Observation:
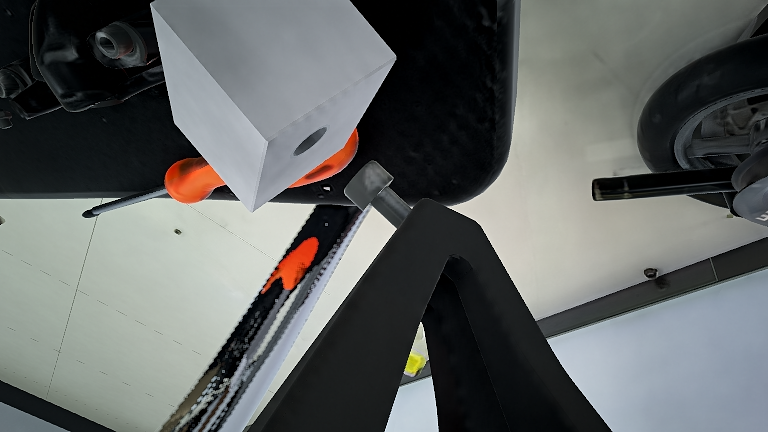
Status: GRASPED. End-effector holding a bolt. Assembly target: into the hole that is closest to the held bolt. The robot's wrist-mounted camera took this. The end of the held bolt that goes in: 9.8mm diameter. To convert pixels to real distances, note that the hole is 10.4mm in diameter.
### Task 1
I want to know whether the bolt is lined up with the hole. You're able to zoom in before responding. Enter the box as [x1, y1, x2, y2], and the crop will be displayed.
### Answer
[160, 50, 390, 280]
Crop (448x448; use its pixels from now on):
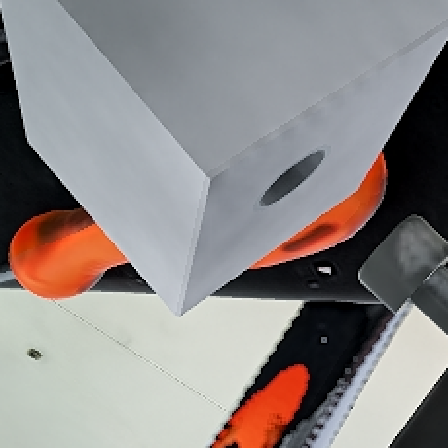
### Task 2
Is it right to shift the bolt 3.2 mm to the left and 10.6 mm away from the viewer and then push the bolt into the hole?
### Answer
No. Tilt the bolt's back end 7.1° to the left, pivoting on its leading end. Then make that move, and push it straight in.
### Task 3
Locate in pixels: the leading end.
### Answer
[385, 244]
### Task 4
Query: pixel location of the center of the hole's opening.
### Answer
[292, 178]
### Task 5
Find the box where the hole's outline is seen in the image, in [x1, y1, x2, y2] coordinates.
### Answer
[259, 150, 324, 206]
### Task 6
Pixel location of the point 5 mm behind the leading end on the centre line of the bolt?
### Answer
[419, 275]
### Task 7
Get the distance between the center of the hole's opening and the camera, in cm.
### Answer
11.0 cm
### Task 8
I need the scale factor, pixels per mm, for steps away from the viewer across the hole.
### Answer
1.9
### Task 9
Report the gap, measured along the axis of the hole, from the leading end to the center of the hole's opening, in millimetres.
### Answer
14.5
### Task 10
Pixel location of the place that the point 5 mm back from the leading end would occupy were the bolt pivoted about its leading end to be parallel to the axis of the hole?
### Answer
[414, 279]
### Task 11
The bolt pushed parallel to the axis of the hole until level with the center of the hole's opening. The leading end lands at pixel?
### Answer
[299, 143]
